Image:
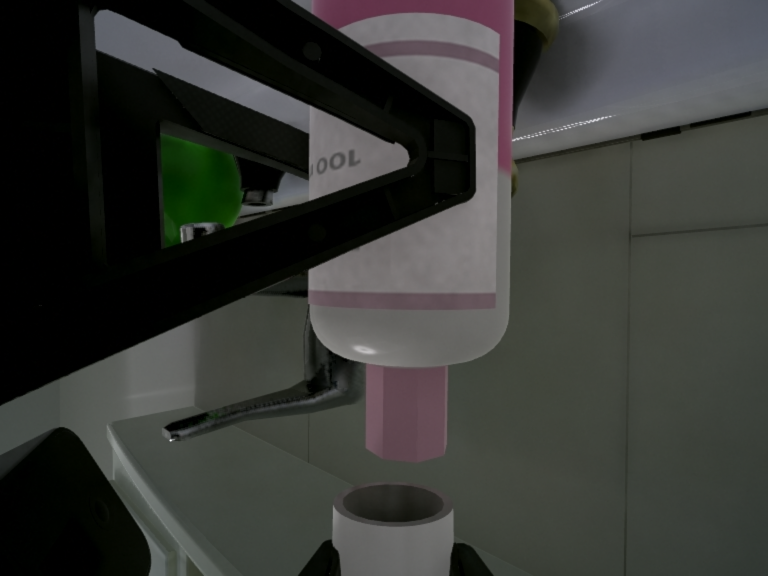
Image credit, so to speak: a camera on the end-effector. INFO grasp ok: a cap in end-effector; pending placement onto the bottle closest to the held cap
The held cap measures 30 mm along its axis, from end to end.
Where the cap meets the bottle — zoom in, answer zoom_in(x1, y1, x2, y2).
zoom_in(250, 326, 500, 576)
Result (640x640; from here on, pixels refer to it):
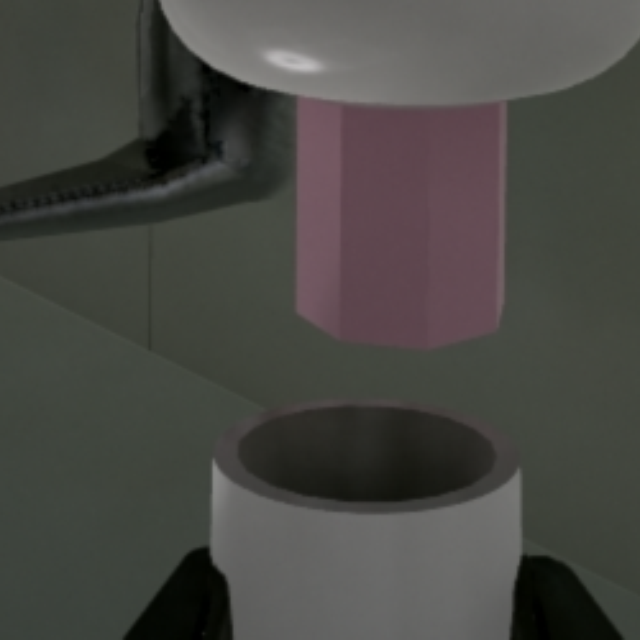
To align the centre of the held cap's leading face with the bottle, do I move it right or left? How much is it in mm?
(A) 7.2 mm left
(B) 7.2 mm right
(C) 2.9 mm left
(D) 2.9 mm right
D
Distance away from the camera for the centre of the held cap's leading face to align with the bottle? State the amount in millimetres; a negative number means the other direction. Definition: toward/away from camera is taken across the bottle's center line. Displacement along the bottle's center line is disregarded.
11.8
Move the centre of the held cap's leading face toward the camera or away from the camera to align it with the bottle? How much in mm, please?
11.8 mm away
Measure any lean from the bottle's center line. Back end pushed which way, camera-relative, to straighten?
Away from the camera.
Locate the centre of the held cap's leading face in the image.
(366, 448)
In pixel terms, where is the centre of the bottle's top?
(402, 307)
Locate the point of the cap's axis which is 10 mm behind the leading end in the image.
(365, 585)
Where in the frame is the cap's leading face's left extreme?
(214, 444)
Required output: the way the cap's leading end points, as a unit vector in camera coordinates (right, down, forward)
[0.01, -0.99, 0.11]
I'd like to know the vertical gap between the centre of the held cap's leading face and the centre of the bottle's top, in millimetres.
6.7
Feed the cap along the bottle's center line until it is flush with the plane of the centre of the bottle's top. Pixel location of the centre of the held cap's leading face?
(366, 363)
